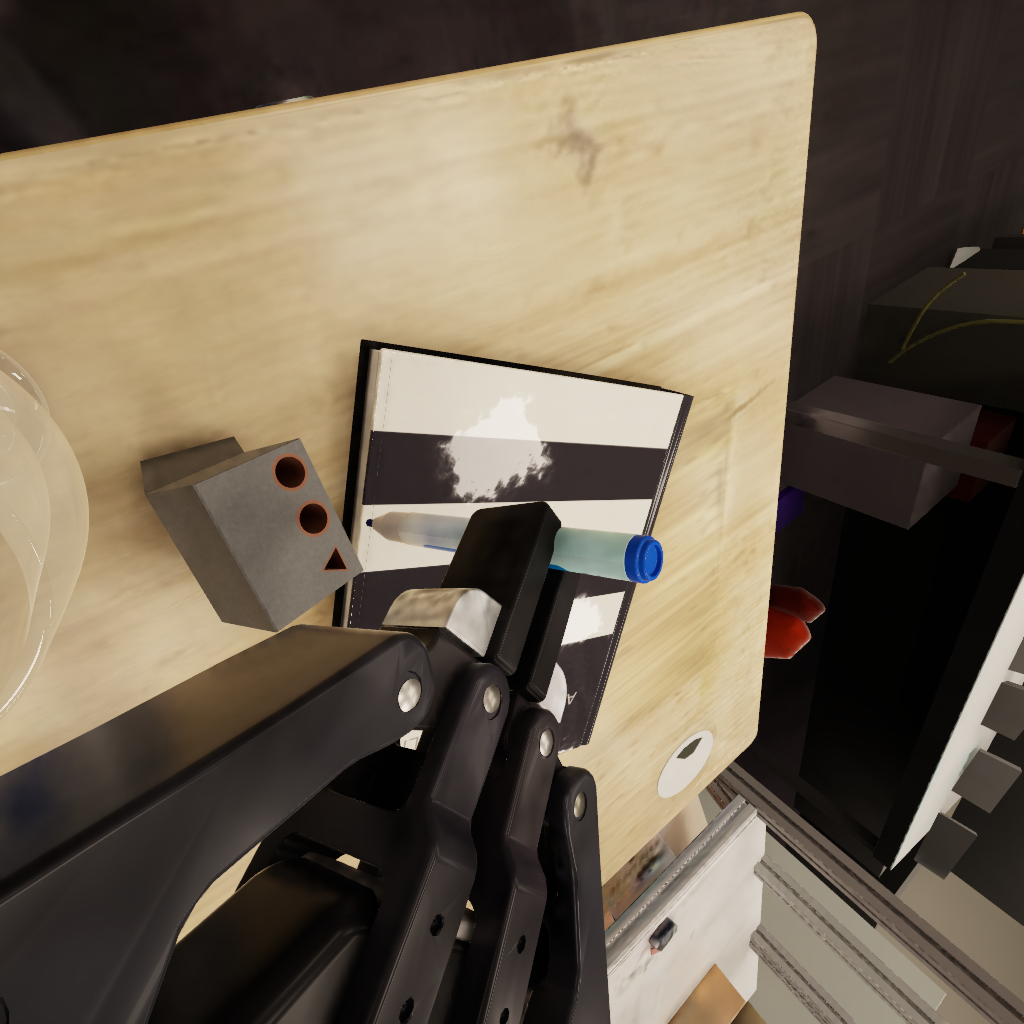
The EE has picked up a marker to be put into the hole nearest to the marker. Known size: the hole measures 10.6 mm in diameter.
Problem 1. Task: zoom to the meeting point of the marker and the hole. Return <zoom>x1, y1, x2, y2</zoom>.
<zoom>280, 420, 460, 600</zoom>
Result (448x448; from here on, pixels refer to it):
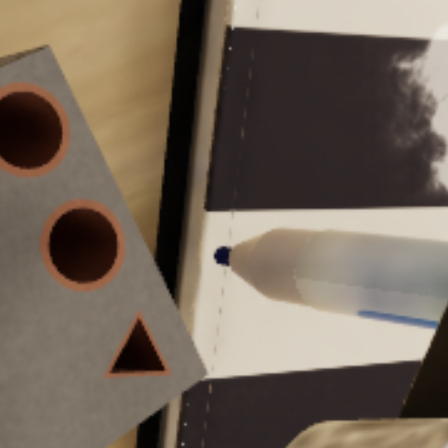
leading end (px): (218, 255)
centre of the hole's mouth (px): (84, 245)
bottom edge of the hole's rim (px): (86, 283)
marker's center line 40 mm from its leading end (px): (433, 283)
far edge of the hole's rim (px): (118, 243)
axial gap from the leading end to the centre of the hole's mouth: 32 mm
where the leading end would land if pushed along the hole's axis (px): (84, 263)
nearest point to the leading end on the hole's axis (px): (218, 235)

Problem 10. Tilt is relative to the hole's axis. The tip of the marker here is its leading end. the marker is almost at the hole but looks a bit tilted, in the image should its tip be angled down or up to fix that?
its tip should be angled down.

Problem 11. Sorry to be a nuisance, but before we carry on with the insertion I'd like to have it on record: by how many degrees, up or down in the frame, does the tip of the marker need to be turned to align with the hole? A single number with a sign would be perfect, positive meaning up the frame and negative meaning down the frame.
-6°

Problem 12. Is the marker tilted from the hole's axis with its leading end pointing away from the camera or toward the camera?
away

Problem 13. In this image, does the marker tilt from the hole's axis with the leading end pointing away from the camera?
yes
